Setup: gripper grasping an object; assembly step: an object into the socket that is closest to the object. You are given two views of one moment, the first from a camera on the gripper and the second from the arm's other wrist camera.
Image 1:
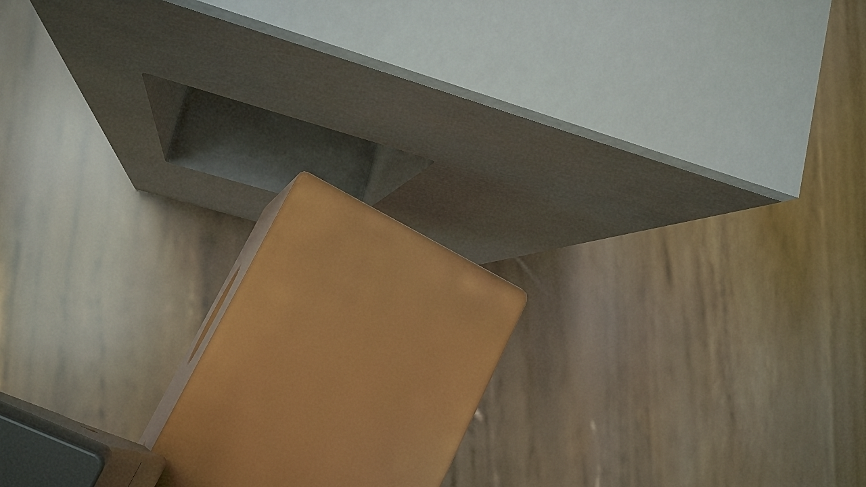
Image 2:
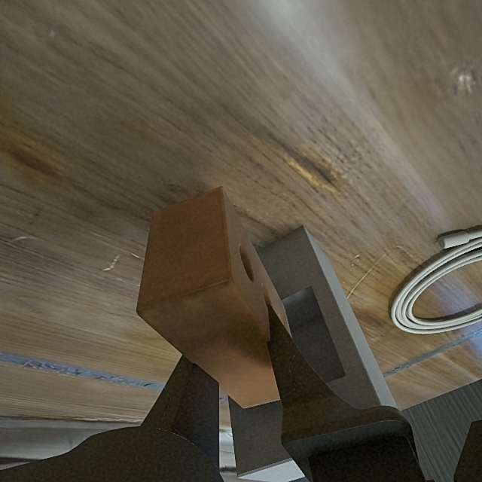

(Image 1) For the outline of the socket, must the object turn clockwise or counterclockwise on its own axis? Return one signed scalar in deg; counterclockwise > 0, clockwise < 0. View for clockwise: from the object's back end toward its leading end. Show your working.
Across its leading end, its midline runs from (281, 189) to (467, 289)
Matched to the socket, that would run from (280, 189) to (468, 289)
So it's rolled about 2° clockwise
Answer: 2

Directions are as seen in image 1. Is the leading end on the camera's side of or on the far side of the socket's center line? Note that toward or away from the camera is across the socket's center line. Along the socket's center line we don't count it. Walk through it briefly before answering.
Image 1: leading end at (377, 240), socket at (276, 161)
Image 2: leading end at (266, 353), socket at (297, 338)
Let g be the gap along the axis, d the offset away from image 1's camera, and s the offset to the right in image 1
s ≈ 18.5 mm
In image 1 it looks 7.7 mm out along the axis: 0.98 g + 0.2 d - 0.01 s = 7.7
In image 2 it looks 9.1 mm out along the axis: 0.52 g + 0.76 d + 0.38 s = 9.1
Solving: g = 8.7 mm, d = -3.2 mm
Answer: camera's side

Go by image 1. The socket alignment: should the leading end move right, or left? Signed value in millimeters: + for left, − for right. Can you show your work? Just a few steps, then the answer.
Leading end at (377, 240), socket at (276, 161)
Gap along the axis ≈ 8.8 mm
Pushed straight in, it lands at (390, 187)
Its miss has a component of 116.8 px right
Scale that way ≈ 6.33 px/mm
Offset = 116.8 / 6.33 = 18.5 mm
Answer: 18.5
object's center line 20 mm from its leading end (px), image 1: (318, 355)
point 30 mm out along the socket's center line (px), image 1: (226, 345)
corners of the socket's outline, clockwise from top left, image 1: (141, 71), (436, 161), (358, 215), (165, 161)
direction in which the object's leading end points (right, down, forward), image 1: [0.44, -0.88, 0.16]
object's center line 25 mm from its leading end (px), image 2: (251, 333)
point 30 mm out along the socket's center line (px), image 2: (273, 318)
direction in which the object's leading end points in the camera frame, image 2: [0.36, 0.66, 0.66]
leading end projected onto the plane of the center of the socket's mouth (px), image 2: (273, 358)

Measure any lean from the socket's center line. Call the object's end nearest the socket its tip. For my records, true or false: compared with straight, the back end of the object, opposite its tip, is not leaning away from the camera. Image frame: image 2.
True

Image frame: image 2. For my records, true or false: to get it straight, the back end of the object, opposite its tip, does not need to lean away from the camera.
False
